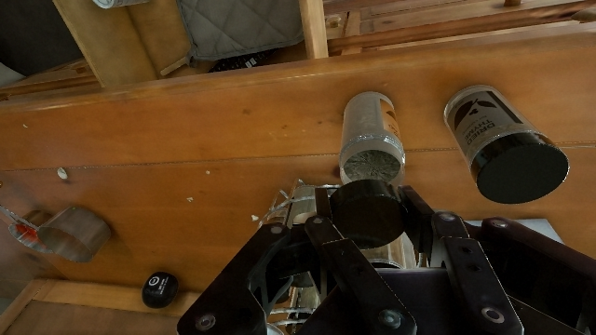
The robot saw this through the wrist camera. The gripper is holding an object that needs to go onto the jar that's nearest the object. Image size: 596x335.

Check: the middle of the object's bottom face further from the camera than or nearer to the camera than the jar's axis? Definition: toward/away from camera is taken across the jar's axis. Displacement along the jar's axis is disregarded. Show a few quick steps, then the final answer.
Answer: Leading end at (363, 208), jar at (371, 174)
Gap along the axis ≈ 26.0 mm
Pushed straight on, it lands at (363, 180)
Its miss has a component of 5.4 px further from the camera
Scale that way ≈ 1.21 px/mm
Offset = 5.4 / 1.21 = 4.5 mm
=> further
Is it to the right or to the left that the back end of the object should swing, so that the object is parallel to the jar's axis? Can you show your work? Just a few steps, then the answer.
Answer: Leading end at (363, 208)
10 mm back along its center line: (366, 221)
If it were straight, that would be at (363, 221)
The difference has a component of 3.1 px to the right
At about 1.87 px/mm, that's 3.1 / 1.87 = 1.7 mm
Its back end leans asin(1.7 / 10) = 10° that way, so its leading end points to the left
=> left
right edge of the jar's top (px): (405, 173)
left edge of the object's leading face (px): (325, 212)
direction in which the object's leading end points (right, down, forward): [0.01, -0.59, 0.81]
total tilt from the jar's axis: 10°
